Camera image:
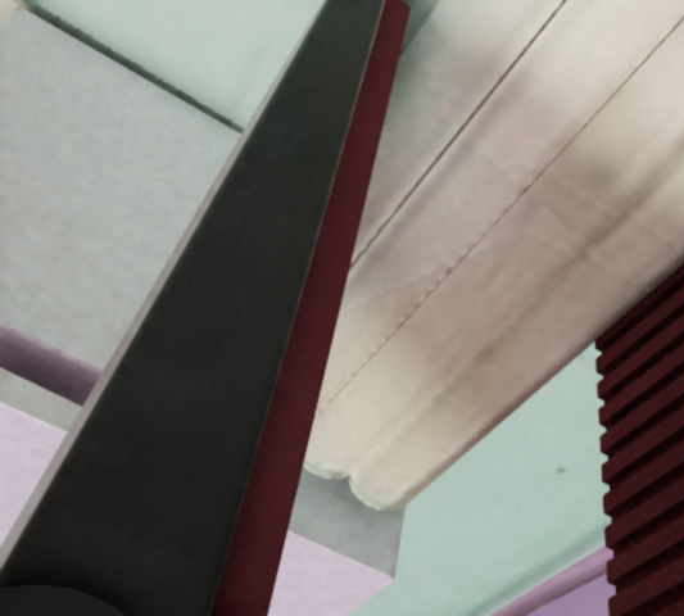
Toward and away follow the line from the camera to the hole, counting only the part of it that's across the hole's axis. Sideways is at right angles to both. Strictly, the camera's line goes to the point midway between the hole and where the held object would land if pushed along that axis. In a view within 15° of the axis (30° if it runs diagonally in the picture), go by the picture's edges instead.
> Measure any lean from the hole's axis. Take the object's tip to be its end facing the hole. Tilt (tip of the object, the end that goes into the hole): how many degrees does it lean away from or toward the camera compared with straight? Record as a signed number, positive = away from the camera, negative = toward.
-2°
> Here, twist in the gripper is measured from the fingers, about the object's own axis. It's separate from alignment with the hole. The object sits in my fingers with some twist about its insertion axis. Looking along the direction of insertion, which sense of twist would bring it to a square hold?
Counterclockwise
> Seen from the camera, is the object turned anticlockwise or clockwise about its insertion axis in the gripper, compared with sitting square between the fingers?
Clockwise
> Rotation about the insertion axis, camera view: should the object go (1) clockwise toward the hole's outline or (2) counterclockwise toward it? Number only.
2
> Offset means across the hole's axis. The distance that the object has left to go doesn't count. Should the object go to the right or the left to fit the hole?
It should go to the left.
